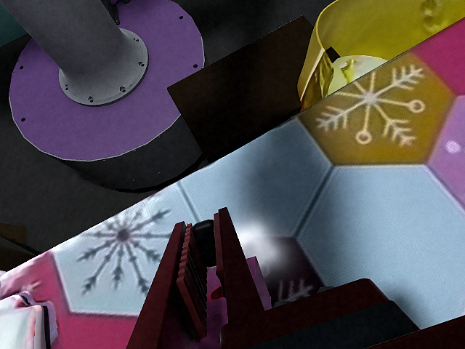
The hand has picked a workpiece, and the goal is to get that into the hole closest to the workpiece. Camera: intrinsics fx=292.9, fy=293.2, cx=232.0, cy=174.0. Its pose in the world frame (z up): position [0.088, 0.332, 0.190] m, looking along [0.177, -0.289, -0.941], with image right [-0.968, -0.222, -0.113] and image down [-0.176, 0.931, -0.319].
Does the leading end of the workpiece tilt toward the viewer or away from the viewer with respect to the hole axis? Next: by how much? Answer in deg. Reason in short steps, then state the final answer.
If it were straight, the workpiece would be seen about 71° from end-on
It's seen about 64° from end-on
Its back end leans 71 - 64 = 7° toward the viewer, so its leading end points away from the viewer
Answer: Away, 7°
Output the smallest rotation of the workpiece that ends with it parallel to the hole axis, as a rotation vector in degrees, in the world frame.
[6, 4, 1]
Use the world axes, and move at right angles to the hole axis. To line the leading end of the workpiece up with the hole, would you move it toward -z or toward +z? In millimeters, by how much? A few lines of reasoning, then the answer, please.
Move to the right ≈ -0.2 mm, along [-0.82, -0.56, -0.14]
Move away from the viewer ≈ 4.2 mm, along [0.34, -0.27, -0.90]
z: -0.2 × -0.14 + 4.2 × -0.9 = -3.8 mm
Answer: -z, 3.8 mm
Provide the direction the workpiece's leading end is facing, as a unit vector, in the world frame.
[-0.43, 0.74, -0.52]
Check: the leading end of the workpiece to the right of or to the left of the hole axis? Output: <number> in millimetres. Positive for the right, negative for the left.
+0.2
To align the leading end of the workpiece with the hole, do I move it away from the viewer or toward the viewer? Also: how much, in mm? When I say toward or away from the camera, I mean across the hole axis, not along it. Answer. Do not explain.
Away, 4.2 mm
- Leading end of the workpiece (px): (217, 264)
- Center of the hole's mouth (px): (226, 290)
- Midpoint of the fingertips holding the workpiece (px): (209, 239)
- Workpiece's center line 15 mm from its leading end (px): (206, 232)
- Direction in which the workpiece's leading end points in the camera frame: [0.31, 0.93, 0.20]
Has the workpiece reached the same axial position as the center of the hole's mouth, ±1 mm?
No
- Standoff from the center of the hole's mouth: 13.9 mm
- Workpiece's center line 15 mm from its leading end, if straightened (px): (205, 230)
